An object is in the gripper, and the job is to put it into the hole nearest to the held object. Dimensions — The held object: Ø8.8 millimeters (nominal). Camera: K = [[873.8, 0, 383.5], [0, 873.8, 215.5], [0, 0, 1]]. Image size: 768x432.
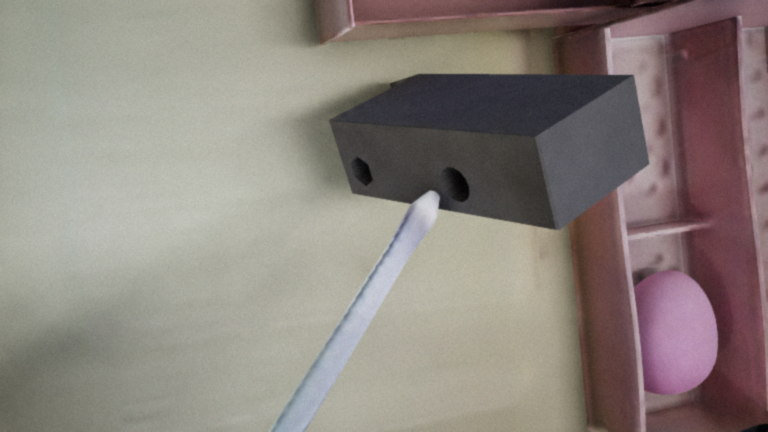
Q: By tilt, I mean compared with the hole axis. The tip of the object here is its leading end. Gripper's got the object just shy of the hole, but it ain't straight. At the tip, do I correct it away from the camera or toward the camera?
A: Toward
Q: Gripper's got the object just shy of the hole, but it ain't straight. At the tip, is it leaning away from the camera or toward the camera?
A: Away
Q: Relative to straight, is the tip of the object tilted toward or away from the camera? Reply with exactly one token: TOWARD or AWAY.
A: AWAY
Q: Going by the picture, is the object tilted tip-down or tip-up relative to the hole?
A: tip-up
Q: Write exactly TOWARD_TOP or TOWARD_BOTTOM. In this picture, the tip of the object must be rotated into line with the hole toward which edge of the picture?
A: TOWARD_BOTTOM
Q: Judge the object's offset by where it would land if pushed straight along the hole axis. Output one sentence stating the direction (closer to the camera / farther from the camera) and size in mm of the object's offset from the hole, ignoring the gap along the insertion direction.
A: The object is 10.7 mm farther from the camera.
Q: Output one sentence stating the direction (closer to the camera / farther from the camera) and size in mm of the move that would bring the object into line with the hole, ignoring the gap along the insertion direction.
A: Move it 10.7 mm closer to the camera.
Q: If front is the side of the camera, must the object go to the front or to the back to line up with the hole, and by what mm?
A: To the front, 10.7 mm.
